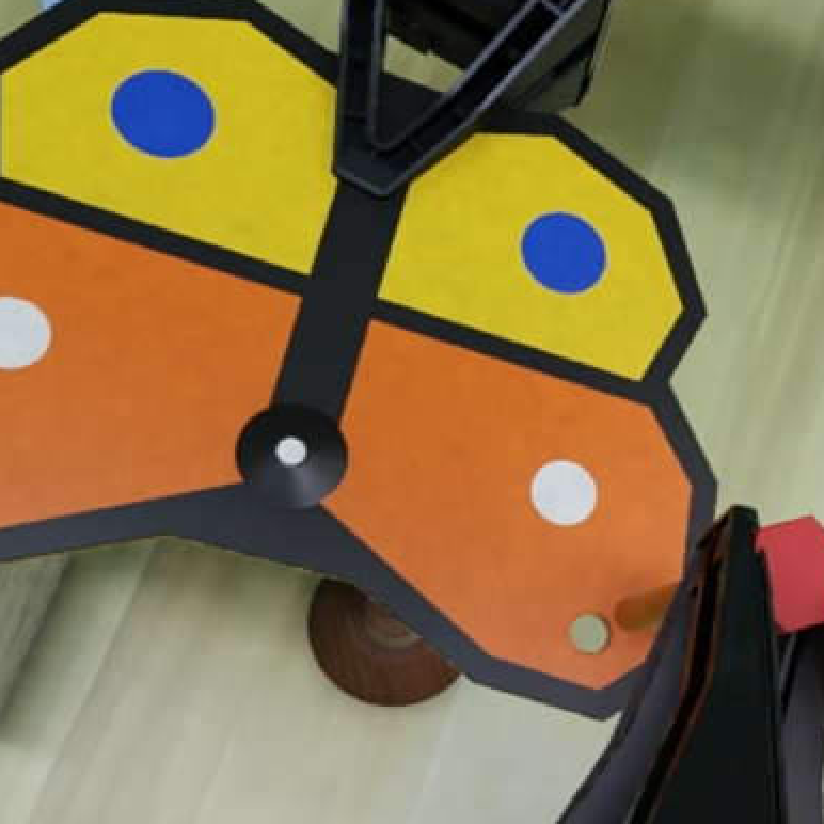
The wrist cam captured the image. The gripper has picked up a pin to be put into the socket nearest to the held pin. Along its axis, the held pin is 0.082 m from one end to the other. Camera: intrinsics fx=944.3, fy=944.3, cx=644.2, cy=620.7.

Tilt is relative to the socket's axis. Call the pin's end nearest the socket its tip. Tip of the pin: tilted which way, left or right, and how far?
3° to the left
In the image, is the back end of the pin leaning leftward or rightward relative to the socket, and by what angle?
Rightward, 3°
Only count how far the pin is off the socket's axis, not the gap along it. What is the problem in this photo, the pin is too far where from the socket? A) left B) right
B
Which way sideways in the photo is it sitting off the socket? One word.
right
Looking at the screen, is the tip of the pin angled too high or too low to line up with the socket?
Too high
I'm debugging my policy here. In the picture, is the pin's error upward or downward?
Upward
